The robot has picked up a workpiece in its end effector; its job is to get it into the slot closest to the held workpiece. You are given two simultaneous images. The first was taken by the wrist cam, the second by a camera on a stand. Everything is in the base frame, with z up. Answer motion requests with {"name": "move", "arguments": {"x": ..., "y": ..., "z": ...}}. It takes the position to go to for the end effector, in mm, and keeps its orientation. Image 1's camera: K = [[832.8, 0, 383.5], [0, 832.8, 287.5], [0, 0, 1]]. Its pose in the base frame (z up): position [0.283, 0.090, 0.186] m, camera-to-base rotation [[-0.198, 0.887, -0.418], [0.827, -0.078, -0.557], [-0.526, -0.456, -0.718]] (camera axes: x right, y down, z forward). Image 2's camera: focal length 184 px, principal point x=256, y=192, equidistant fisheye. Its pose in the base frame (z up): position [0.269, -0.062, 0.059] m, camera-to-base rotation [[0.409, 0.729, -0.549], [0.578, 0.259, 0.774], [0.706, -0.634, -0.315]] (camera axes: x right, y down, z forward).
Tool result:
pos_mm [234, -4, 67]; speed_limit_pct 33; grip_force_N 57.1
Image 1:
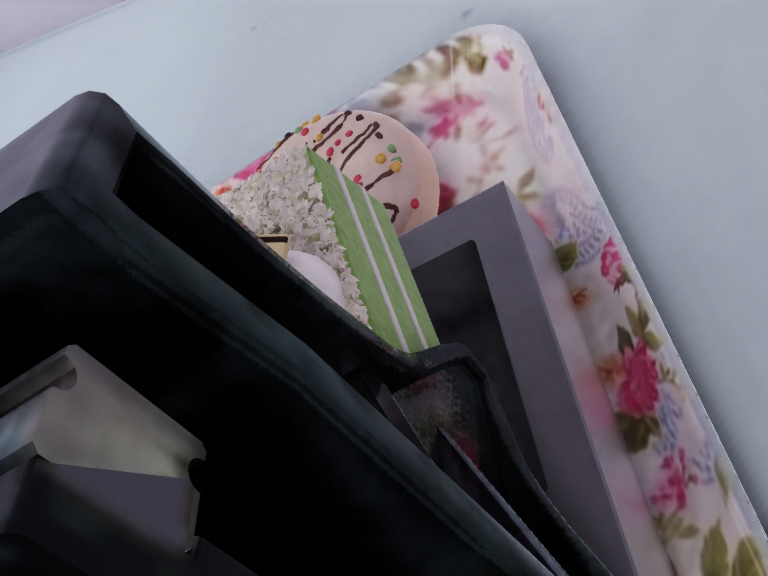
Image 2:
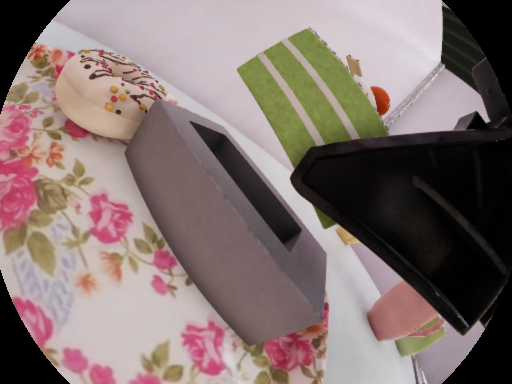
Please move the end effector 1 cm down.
{"name": "move", "arguments": {"x": 234, "y": -4, "z": 57}}
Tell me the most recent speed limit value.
33%
